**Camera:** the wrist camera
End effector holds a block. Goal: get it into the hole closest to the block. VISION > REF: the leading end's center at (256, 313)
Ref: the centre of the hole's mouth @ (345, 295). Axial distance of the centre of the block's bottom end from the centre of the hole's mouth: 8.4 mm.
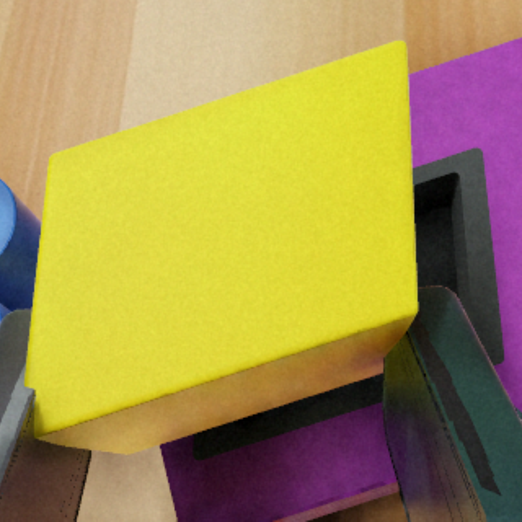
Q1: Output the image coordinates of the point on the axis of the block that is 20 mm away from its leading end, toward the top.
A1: (242, 281)
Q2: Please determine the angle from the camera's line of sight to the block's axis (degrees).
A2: 12.4
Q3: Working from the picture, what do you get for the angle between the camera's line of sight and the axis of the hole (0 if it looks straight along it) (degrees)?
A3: 19.1
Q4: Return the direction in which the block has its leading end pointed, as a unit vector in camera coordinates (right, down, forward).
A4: [0.12, 0.30, 0.95]
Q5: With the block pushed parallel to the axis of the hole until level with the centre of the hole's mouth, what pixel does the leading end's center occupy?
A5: (263, 329)
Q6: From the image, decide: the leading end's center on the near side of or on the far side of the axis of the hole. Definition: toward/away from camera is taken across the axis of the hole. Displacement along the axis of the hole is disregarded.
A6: near side
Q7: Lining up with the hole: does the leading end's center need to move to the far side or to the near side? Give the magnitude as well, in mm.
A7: 2.9 mm to the far side
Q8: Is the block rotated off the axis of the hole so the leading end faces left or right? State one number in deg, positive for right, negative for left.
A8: -0.8
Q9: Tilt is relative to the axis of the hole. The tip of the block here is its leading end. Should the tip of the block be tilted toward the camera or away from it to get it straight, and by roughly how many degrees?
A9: Toward the camera, 6.7°
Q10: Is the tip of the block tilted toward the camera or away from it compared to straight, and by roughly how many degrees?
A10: Away from the camera, 6.7°
